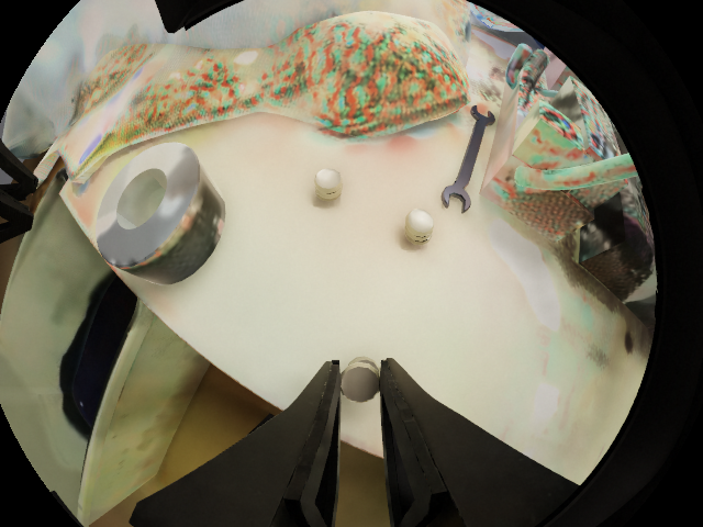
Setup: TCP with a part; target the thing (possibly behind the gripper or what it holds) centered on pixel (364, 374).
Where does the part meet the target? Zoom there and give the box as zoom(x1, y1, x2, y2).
zoom(310, 330, 420, 440)
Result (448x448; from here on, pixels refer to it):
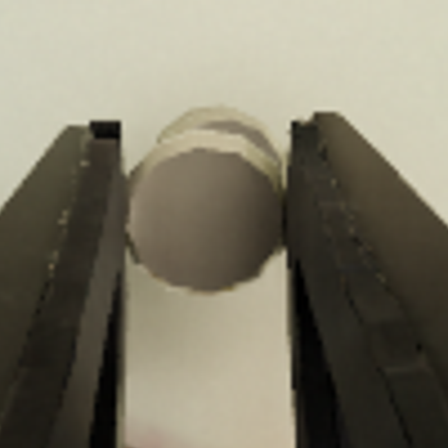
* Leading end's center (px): [204, 208]
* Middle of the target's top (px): [223, 179]
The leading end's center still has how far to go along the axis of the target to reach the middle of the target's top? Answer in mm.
Can't tell exactly when looking along the axis: probably 18 to 31 mm. A side view would help.
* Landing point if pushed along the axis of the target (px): [189, 181]
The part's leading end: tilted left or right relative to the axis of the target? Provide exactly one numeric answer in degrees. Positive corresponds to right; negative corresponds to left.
3.7
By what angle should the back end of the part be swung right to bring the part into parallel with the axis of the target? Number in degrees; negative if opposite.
3.7
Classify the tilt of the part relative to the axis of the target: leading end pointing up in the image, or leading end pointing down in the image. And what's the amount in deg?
Can't tell exactly from this view: somewhere between 20.0° up and 8.0° down. A closer look or another angle would help.
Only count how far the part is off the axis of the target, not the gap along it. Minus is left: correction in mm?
3.9 mm
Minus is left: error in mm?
-3.9 mm
